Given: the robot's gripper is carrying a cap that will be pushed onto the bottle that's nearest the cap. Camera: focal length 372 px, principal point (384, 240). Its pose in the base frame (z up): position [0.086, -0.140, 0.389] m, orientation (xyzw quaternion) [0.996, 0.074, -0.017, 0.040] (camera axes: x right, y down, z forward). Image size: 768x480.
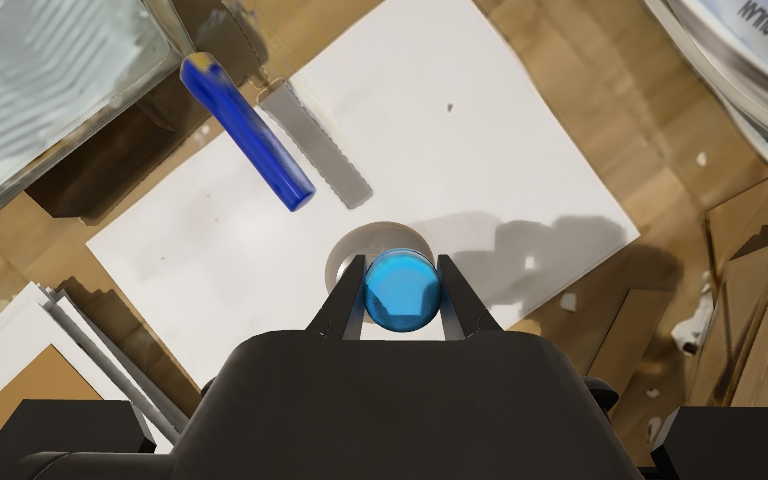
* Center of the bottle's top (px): (368, 286)
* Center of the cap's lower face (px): (401, 285)
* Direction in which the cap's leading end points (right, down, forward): [0.02, -0.13, 0.99]
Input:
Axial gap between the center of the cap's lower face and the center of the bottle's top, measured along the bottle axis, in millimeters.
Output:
Can't tell exactly when looking along the axis: probably 1 to 19 mm. A side view would settle it.
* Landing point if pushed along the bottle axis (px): (401, 283)
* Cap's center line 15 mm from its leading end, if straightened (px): (402, 292)
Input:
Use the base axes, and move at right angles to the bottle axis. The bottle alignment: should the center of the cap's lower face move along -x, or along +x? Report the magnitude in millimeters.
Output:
-x, 14 mm
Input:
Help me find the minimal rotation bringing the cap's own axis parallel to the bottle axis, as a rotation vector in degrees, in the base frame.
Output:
[-3, -2, 0]
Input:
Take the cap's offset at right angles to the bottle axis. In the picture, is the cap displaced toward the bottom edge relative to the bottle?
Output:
No
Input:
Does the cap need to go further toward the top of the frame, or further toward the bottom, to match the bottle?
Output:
Further toward the bottom
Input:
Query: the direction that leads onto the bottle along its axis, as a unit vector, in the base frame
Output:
[0.00, 0.00, -1.00]
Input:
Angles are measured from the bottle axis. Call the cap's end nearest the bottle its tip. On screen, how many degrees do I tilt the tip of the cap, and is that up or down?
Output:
3.0°, down
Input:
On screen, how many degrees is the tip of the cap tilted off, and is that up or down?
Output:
3.0°, up
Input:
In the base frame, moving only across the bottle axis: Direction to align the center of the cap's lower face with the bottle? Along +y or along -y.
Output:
-y
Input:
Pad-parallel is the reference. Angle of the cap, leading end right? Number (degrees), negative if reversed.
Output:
-1.2
